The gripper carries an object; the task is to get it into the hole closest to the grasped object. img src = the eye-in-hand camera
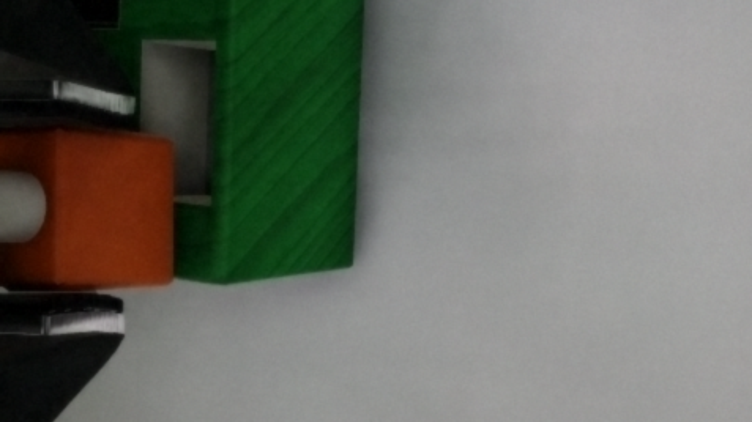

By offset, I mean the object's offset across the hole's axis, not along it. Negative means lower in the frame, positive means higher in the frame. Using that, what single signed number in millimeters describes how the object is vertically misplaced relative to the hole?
-14.7 mm
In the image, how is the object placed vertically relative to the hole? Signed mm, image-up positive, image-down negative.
-14.7 mm
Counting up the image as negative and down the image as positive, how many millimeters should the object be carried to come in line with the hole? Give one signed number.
-14.7 mm
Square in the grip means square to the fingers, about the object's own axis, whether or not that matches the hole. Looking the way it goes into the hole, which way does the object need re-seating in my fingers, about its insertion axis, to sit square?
Clockwise
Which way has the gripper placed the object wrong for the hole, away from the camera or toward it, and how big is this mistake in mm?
Away from the camera, 3.8 mm.
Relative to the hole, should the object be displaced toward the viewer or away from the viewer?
Toward the viewer
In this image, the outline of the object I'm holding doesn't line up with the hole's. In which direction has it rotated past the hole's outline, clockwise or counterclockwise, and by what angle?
Counterclockwise, 6.5°.
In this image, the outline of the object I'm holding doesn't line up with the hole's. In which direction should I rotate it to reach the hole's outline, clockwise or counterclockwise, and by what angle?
Clockwise, 6.5°.
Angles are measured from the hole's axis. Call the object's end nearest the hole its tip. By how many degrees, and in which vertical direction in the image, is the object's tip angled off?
4.4° down
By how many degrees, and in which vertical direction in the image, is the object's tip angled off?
4.4° down
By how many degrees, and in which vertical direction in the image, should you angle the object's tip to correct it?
4.4° up
